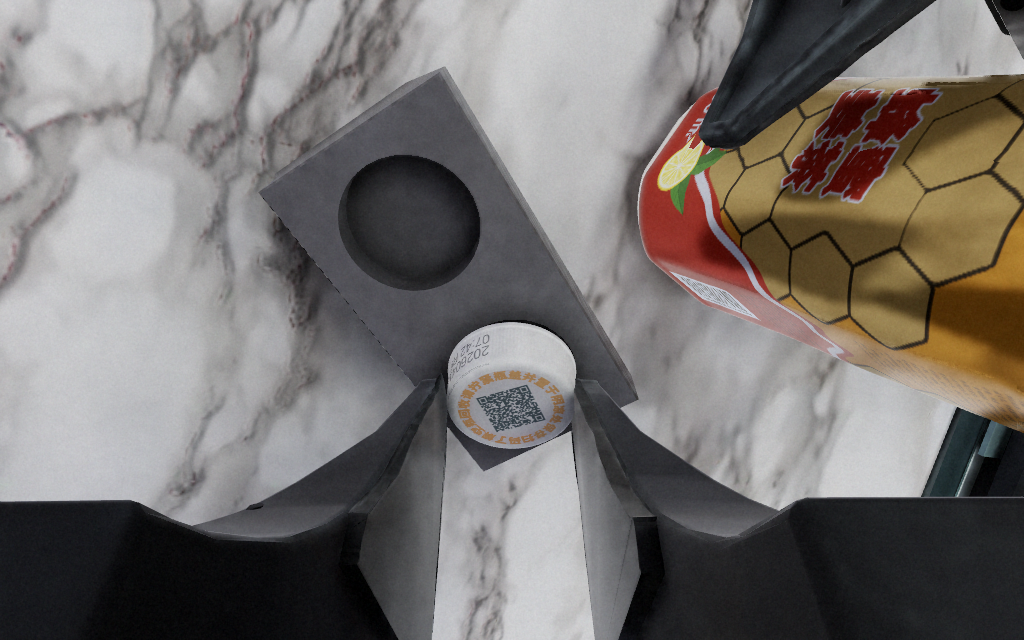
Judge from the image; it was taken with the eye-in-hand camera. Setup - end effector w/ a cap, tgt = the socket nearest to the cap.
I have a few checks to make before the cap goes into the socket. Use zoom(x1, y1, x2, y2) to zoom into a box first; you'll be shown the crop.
zoom(380, 240, 590, 450)
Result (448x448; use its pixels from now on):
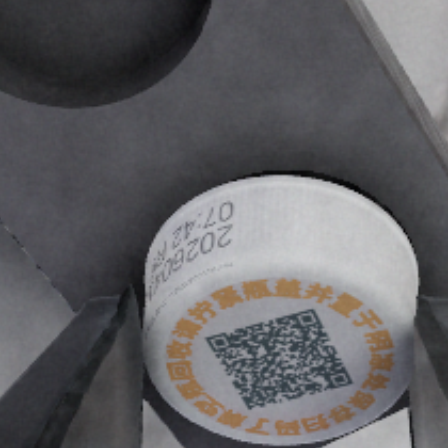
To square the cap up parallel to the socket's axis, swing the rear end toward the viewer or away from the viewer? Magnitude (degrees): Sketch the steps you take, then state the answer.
If it were straight, the cap would be seen about 33° from end-on
It's seen about 44° from end-on
Its rear end leans 44 - 33 = 11° away from the viewer, so its leading end points toward the viewer
Final answer: toward, 11°
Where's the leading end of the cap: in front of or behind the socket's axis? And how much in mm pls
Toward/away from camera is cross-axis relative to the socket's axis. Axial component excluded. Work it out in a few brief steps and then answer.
Leading end at x=281, y=278, socket at x=286, y=287
Gap along the axis ≈ 4.5 mm
Pushed straight in, it lands at x=281, y=258
Its miss has a component of 29.5 px toward the viewer
Scale that way ≈ 7.24 px/mm
Offset = 29.5 / 7.24 = 4.1 mm
Final answer: in front, 4.1 mm
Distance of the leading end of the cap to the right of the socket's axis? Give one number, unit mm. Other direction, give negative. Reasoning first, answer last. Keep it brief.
Leading end at x=281, y=278, socket at x=286, y=287
Gap along the axis ≈ 4.5 mm
Pushed straight in, it lands at x=281, y=258
Its miss has a component of 5.1 px to the left
Scale that way ≈ 8.54 px/mm
Offset = 5.1 / 8.54 = 0.6 mm
Final answer: -0.6
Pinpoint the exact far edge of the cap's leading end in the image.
x=282, y=371
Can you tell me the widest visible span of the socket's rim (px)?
267 px
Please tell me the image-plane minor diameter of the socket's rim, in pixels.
224 px
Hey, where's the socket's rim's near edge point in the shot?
x=286, y=169
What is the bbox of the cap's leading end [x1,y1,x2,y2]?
[145, 174, 417, 370]
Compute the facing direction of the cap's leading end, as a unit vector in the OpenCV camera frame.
[0.01, -0.63, 0.78]
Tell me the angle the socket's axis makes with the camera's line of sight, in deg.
33°
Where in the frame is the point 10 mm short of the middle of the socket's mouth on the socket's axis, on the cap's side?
x=287, y=336
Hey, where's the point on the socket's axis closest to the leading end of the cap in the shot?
x=286, y=308
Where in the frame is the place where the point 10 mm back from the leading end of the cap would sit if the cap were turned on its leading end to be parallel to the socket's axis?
x=281, y=329
